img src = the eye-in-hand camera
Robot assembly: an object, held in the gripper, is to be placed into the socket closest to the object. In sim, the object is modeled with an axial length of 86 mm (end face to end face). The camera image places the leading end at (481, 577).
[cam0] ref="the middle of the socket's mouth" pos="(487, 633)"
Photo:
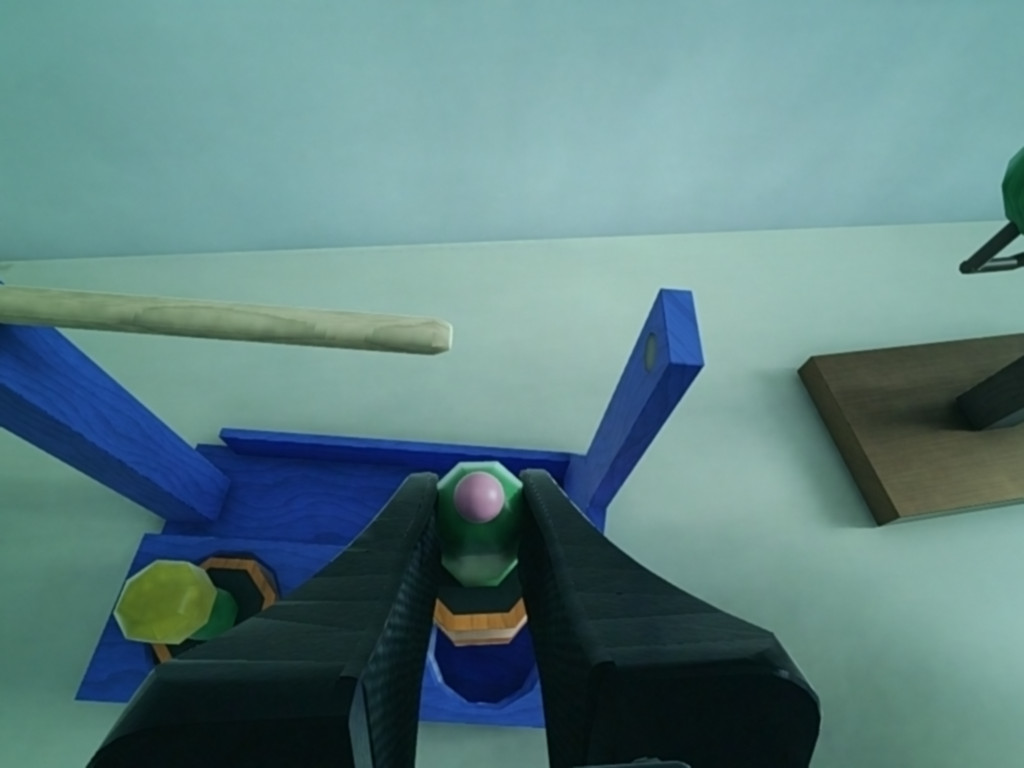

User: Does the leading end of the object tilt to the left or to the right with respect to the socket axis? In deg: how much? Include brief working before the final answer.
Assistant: Leading end at (481, 577)
50 mm back along its center line: (480, 538)
If it were straight, that would be at (481, 538)
The difference has a component of 1.9 px to the left
At about 4.0 px/mm, that's 1.9 / 4.0 = 0.5 mm
Its top leans asin(0.5 / 50) = 1° that way, so its leading end points to the right
So: right, 1 degree

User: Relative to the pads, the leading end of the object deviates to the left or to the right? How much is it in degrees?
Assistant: 0 degrees

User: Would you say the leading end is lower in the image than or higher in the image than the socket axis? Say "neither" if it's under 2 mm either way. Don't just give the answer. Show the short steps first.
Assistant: Leading end at (481, 577), socket at (487, 633)
Gap along the axis ≈ 30.0 mm
Pushed straight in, it lands at (480, 593)
Its miss has a component of 40.7 px toward the top of the picture
Scale that way ≈ 2.89 px/mm
Offset = 40.7 / 2.89 = 14.1 mm
So: higher

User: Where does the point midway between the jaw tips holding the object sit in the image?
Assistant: (479, 508)

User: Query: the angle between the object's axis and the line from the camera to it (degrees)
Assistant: 11 degrees

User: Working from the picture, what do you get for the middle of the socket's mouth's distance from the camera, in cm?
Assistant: 21.1 cm

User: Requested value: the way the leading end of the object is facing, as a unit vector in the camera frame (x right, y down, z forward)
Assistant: [-0.05, 0.52, 0.85]

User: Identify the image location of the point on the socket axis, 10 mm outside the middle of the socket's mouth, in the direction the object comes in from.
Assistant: (488, 630)

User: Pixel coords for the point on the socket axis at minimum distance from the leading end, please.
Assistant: (489, 624)
